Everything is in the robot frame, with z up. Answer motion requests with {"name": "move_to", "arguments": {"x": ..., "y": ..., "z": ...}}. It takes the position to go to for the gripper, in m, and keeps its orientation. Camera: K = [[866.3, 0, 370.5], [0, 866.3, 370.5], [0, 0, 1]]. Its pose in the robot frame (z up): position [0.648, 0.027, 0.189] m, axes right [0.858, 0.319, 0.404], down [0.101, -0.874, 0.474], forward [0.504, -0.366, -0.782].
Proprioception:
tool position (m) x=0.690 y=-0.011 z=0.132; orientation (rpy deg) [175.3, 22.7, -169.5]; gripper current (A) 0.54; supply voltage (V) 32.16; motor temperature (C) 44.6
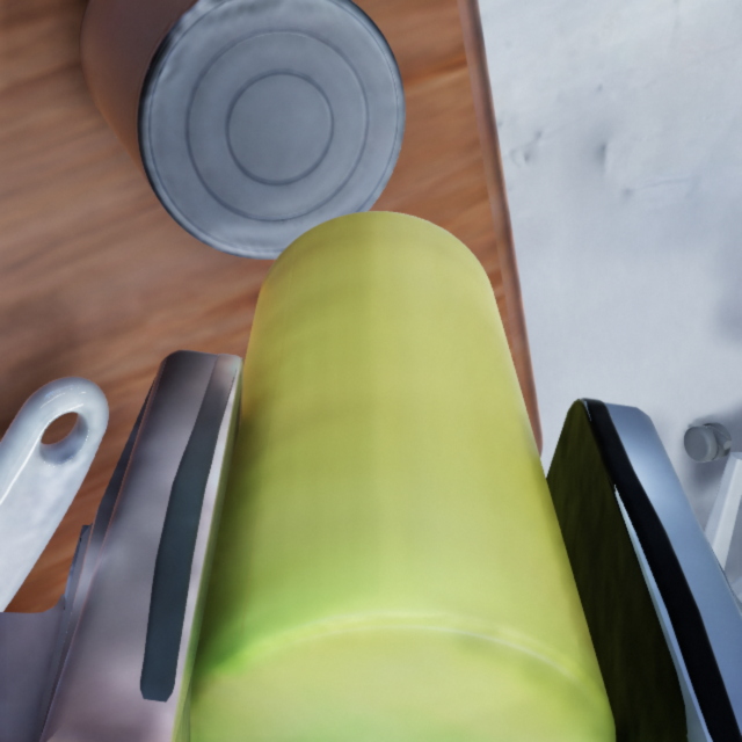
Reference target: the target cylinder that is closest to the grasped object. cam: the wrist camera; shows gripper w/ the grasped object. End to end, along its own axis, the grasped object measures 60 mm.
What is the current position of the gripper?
x=0.690 y=-0.011 z=0.132
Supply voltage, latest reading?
32.16 V
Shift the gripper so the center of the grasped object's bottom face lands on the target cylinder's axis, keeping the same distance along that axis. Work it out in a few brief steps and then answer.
Now at x=0.690 y=-0.011 z=0.132
Move by x=-0.003 y=0.013 z=0.000
x: 0.690 - 0.003 = 0.687
y: -0.011 + 0.013 = 0.002
z: 0.132 + 0.000 = 0.132
Answer: {"name": "move_to", "arguments": {"x": 0.687, "y": 0.002, "z": 0.132}}
